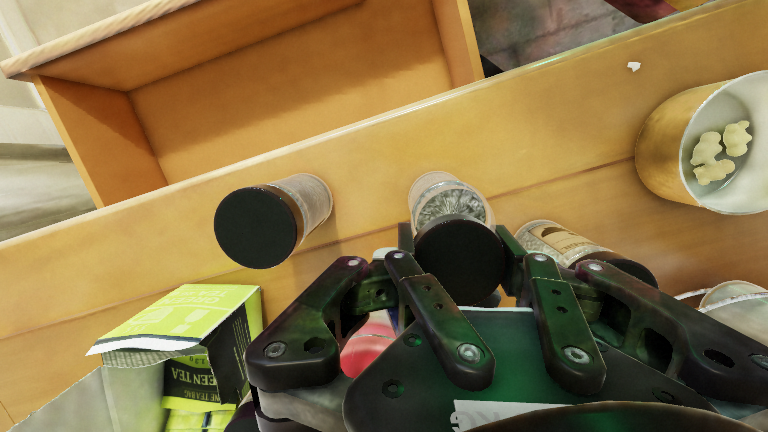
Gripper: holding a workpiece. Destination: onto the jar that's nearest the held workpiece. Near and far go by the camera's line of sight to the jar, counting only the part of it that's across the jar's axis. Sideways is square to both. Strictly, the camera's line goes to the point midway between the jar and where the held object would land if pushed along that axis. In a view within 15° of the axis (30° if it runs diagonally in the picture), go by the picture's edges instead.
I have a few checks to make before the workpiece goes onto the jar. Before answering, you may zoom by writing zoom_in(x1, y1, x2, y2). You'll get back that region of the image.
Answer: zoom_in(350, 160, 550, 360)
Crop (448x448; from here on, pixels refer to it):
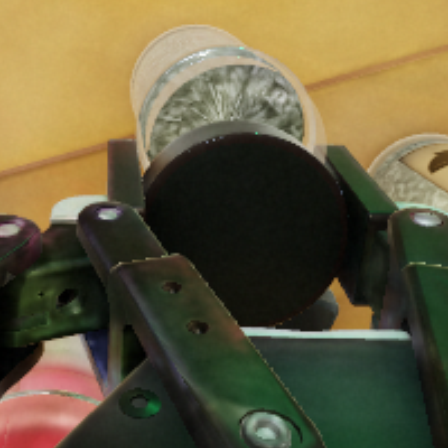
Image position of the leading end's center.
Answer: x=231, y=215
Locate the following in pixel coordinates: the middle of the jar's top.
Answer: x=226, y=136
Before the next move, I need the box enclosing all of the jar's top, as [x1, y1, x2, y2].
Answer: [138, 48, 316, 219]
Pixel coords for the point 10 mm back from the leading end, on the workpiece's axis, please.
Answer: x=240, y=231
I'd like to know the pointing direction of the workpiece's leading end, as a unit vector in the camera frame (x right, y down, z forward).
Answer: [0.04, -0.23, 0.97]
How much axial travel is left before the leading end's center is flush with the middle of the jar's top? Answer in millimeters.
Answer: 16.3 mm
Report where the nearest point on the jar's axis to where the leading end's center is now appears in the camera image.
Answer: x=238, y=153
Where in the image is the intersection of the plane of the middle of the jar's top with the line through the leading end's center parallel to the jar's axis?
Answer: x=220, y=192
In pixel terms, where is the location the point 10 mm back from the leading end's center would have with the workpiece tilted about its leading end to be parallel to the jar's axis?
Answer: x=239, y=231
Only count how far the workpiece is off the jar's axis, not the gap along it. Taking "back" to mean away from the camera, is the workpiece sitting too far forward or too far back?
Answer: too far back
